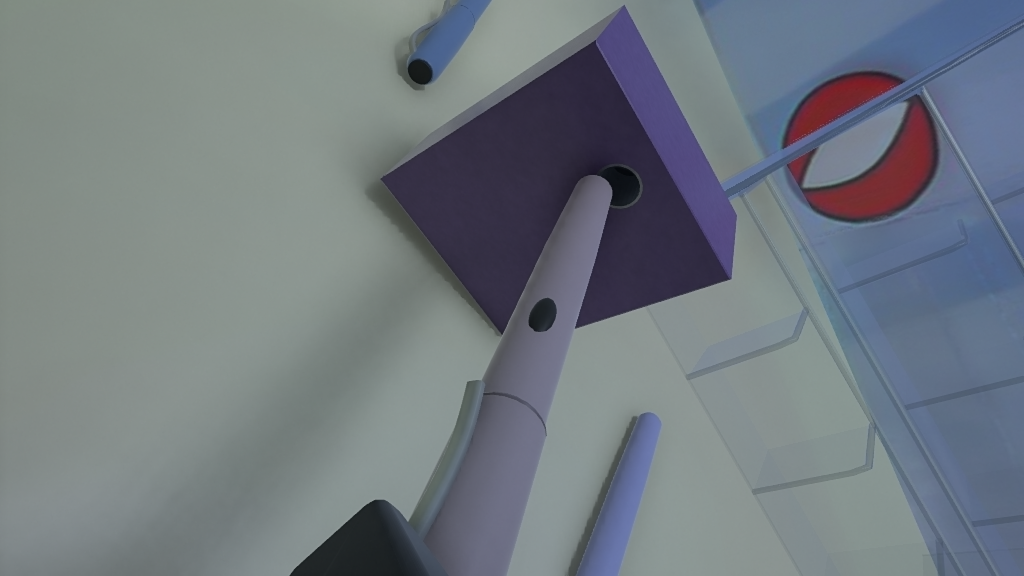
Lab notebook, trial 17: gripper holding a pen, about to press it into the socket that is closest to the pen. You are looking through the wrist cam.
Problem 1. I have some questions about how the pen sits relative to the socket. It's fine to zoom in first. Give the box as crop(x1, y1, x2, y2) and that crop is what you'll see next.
crop(510, 120, 680, 290)
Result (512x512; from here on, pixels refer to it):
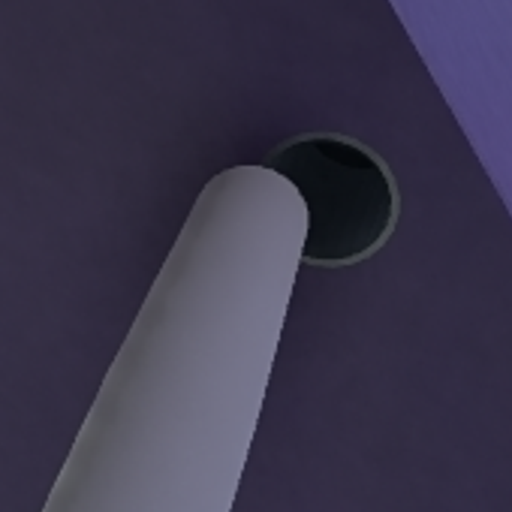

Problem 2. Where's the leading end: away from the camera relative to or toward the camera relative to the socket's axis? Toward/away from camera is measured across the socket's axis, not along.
away

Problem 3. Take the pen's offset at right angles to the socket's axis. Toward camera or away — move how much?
1.8 mm toward the camera.
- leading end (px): (255, 208)
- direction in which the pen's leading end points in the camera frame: [0.27, -0.56, 0.79]

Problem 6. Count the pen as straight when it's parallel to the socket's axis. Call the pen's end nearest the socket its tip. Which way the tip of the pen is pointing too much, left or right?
It points too much to the left.

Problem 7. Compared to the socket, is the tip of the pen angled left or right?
Left.
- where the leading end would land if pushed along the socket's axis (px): (262, 193)
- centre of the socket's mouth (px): (324, 200)
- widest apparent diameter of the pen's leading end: 106 px
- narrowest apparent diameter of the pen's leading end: 96 px
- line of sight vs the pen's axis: 26°
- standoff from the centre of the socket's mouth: 2.9 mm

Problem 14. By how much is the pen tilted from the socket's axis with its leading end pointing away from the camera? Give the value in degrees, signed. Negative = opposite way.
4
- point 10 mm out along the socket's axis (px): (301, 254)

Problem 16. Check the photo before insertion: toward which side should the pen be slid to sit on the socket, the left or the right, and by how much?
The right, 5.3 mm

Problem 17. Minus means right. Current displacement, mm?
5.3 mm
